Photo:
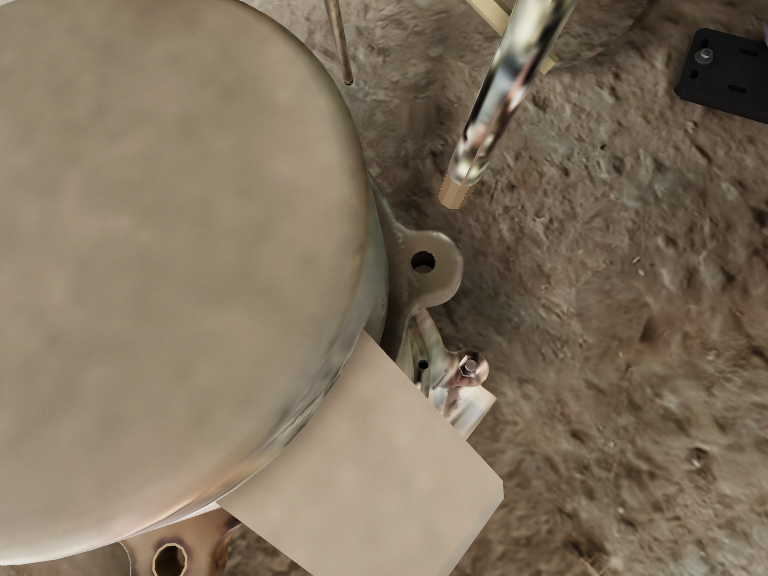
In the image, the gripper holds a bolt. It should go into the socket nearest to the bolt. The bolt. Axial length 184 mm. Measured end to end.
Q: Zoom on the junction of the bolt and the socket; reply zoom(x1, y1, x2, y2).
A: zoom(300, 100, 600, 400)
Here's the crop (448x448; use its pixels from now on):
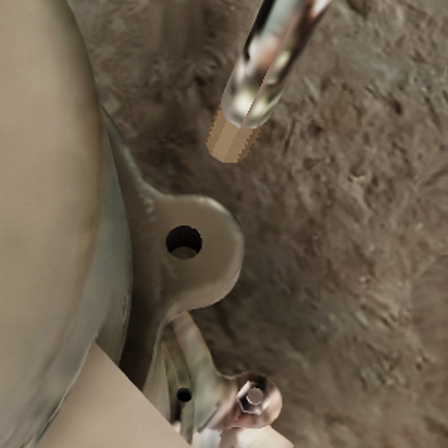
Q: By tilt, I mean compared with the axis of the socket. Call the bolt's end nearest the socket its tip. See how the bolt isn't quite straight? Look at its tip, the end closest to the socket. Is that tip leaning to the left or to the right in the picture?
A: Left
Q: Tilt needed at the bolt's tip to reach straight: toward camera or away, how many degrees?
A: Away, 3°
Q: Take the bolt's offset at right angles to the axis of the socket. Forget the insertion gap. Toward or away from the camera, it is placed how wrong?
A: Too much toward the camera
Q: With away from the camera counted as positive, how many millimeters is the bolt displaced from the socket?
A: -1.0 mm
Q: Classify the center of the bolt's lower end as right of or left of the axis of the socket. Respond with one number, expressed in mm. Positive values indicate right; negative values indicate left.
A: 4.8
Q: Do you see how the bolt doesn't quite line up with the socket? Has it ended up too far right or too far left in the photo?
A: It's ended up too far right.
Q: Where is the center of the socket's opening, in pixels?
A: [184, 242]
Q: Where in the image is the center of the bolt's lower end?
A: [227, 145]
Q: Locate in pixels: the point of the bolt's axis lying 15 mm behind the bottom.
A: [266, 62]
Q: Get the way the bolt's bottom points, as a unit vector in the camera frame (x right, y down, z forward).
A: [-0.11, 0.33, 0.94]
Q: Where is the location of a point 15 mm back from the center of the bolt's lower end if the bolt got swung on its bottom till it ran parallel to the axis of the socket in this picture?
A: [237, 66]
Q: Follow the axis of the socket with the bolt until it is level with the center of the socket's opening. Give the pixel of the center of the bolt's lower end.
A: [213, 249]
